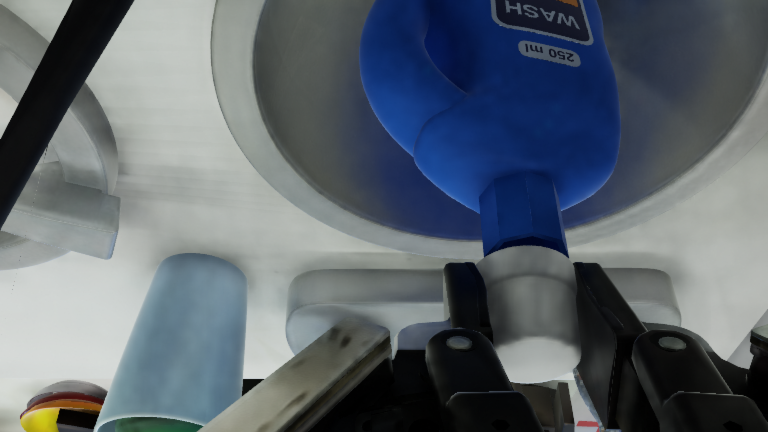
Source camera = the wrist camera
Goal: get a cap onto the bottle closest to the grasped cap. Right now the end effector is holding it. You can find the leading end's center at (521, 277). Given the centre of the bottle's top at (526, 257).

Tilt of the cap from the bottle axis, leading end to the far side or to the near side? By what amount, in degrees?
2° to the far side

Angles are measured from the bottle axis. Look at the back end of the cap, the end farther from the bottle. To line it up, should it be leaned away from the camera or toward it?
Away

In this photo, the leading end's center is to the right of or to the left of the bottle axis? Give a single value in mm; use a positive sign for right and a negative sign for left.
-1.8

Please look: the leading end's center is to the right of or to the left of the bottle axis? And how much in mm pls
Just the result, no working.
1.8 mm left

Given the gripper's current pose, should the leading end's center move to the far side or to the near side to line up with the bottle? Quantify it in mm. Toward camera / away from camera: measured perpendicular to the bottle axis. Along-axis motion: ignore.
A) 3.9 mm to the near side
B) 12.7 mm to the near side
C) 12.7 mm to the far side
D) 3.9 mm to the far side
A
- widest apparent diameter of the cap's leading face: 107 px
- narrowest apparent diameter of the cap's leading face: 61 px
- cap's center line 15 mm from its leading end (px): (528, 331)
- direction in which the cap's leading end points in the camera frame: [0.02, -0.76, 0.65]
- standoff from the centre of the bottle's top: 2.7 mm
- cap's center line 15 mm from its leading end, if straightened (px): (528, 332)
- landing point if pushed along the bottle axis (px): (520, 268)
